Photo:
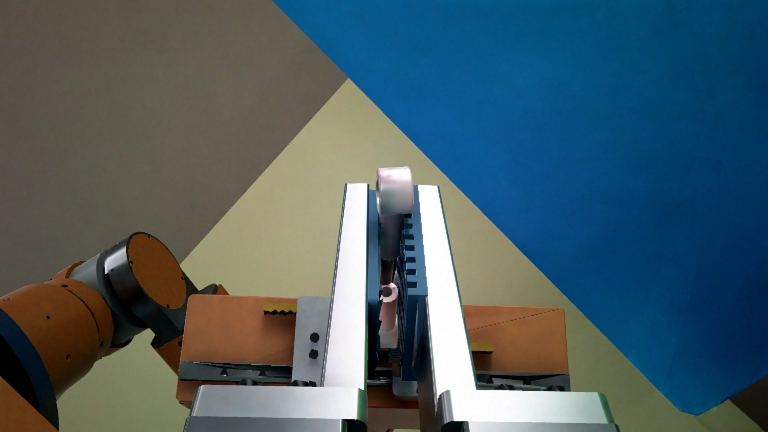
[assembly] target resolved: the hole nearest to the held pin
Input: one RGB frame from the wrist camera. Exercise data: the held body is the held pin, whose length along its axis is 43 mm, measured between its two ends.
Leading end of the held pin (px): (385, 280)
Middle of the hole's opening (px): (386, 292)
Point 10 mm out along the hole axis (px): (388, 273)
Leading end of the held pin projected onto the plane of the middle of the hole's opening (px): (383, 297)
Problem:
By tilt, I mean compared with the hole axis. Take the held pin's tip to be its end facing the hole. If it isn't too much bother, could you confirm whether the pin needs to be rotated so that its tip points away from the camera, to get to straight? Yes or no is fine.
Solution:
Yes
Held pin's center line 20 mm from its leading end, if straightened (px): (390, 239)
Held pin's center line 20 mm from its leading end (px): (389, 237)
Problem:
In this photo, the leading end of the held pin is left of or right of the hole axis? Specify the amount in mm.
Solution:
1 mm left
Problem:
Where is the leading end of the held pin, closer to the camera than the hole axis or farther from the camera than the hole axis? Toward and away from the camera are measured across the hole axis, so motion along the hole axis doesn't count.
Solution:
Closer
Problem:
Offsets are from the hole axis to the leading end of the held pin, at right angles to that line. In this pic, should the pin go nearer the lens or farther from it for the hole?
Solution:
Farther
